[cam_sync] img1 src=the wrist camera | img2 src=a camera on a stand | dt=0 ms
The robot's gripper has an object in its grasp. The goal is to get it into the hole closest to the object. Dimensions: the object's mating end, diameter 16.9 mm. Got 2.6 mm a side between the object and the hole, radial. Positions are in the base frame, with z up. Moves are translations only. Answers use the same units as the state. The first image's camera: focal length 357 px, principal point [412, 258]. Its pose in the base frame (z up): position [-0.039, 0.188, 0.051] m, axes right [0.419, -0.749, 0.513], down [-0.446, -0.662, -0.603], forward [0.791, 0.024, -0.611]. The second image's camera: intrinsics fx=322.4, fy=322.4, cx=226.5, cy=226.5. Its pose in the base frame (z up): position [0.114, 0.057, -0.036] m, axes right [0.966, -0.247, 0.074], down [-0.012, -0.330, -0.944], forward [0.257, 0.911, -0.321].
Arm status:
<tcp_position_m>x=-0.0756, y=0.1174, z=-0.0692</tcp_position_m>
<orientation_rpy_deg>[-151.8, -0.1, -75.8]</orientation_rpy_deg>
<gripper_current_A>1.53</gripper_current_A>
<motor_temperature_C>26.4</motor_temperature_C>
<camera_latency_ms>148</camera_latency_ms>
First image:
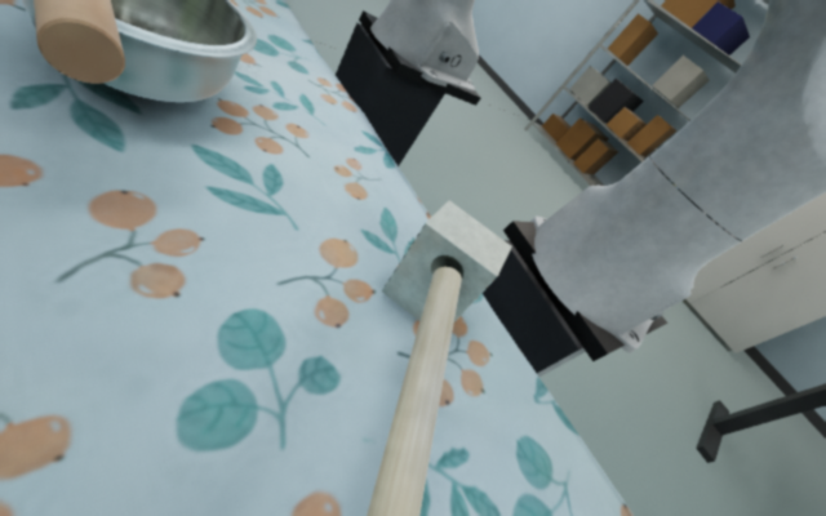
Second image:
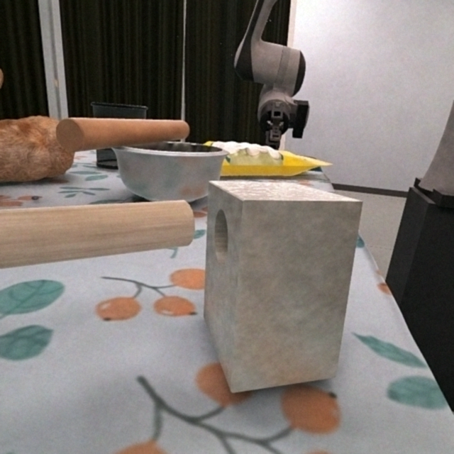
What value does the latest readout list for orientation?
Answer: [-151.8, -0.1, -75.8]
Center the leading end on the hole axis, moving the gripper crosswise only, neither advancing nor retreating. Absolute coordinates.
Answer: x=-0.0756, y=0.1189, z=-0.0758
